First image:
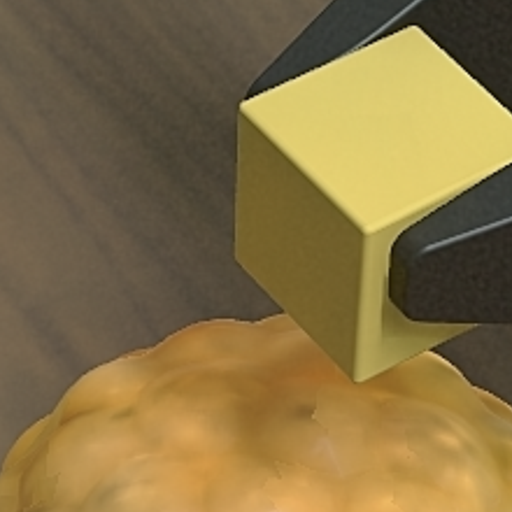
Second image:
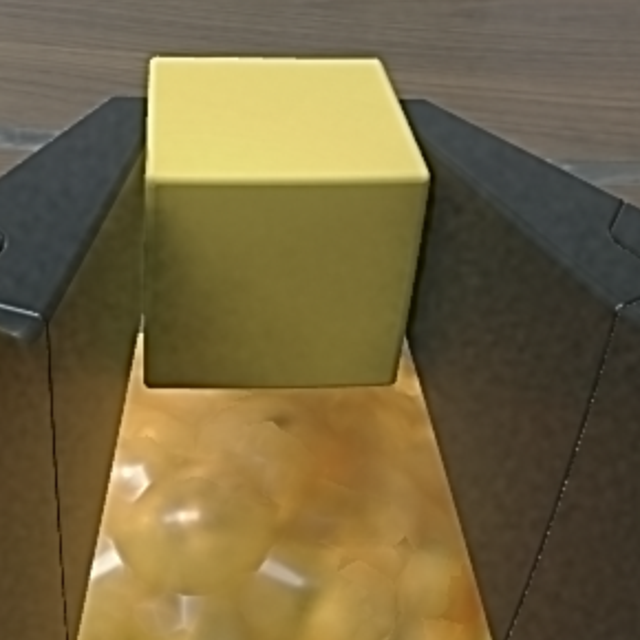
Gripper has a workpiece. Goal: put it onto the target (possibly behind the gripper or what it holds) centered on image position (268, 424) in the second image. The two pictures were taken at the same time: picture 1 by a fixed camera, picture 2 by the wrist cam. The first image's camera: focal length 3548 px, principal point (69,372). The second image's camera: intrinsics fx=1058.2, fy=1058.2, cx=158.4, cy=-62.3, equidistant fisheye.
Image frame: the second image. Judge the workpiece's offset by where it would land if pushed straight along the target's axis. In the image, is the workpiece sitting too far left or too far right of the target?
Left
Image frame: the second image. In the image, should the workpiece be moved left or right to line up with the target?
Right
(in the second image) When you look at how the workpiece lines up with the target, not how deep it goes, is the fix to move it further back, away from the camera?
Yes
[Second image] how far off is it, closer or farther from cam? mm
closer, 6.7 mm
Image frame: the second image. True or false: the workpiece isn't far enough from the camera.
True
